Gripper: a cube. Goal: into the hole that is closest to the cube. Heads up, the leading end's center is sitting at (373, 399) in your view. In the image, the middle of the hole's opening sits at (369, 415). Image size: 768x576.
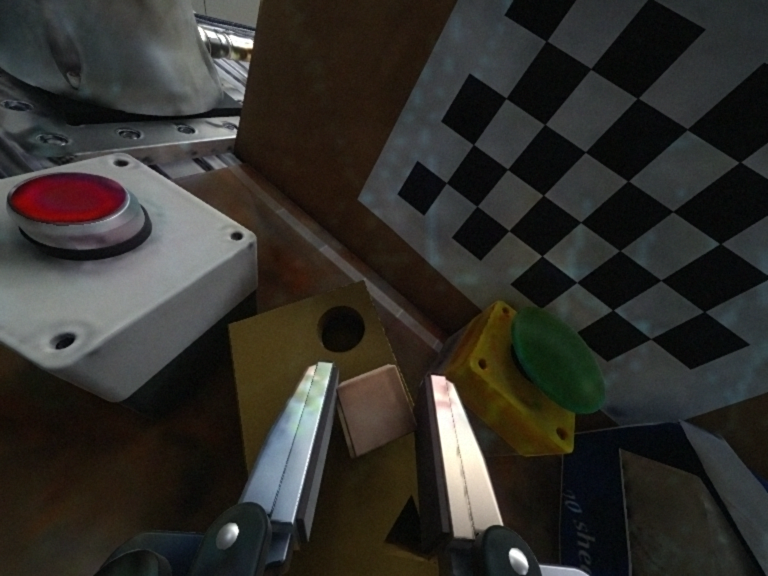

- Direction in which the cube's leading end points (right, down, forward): [-0.09, 0.28, 0.96]

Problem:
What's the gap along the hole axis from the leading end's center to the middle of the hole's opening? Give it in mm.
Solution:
Unclear when looking along the axis: probably 0 to 12 mm. A side view would help.
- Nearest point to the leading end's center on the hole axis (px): (368, 416)
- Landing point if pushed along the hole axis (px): (373, 399)

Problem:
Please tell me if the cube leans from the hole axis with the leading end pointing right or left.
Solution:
Left

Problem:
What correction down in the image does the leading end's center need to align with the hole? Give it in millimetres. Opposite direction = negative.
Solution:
5.7

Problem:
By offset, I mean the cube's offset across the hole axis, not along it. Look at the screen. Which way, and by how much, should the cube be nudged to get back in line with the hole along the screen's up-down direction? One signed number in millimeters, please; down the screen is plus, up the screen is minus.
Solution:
+5.7 mm

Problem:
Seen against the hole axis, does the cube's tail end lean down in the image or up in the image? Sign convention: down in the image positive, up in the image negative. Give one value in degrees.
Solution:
9

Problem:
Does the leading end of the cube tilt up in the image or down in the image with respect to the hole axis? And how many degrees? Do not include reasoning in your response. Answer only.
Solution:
Up, 9 deg

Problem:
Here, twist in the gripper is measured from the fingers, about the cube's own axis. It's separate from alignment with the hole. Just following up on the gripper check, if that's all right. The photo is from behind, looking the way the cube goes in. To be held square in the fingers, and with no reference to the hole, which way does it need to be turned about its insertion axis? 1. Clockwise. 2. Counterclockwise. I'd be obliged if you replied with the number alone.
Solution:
1
